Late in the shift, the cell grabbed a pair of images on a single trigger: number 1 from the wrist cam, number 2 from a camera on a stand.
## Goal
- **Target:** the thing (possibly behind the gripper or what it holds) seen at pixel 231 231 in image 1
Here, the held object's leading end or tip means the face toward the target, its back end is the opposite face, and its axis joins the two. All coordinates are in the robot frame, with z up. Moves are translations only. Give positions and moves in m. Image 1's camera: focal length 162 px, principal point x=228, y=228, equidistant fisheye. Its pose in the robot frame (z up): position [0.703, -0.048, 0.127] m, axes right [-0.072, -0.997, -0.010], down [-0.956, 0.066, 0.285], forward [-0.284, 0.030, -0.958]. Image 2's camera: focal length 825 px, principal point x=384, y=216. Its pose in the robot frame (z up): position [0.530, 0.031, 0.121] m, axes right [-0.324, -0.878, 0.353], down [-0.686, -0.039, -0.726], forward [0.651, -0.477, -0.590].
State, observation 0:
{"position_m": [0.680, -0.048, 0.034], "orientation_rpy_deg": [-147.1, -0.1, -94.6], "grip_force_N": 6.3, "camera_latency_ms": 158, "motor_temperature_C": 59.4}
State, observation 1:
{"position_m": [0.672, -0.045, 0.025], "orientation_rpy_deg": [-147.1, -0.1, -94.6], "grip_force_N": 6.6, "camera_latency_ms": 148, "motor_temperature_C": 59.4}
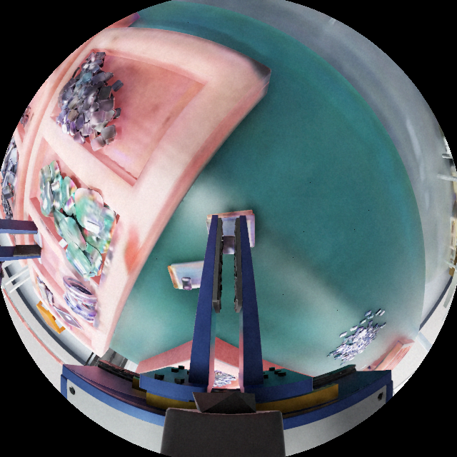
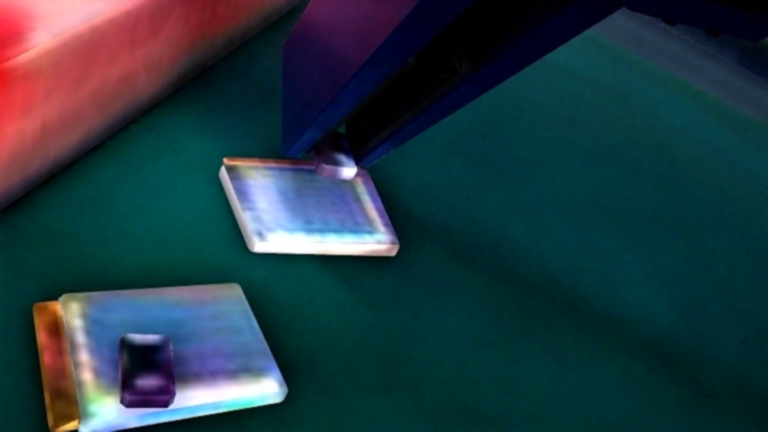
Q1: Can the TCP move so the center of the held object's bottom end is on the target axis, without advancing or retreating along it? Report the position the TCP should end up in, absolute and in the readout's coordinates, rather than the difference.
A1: [0.676, -0.047, 0.025]

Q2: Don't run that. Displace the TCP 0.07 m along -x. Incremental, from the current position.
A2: [-0.070, 0.000, 0.000]

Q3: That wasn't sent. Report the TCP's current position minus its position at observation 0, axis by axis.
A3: [-0.008, 0.003, -0.009]
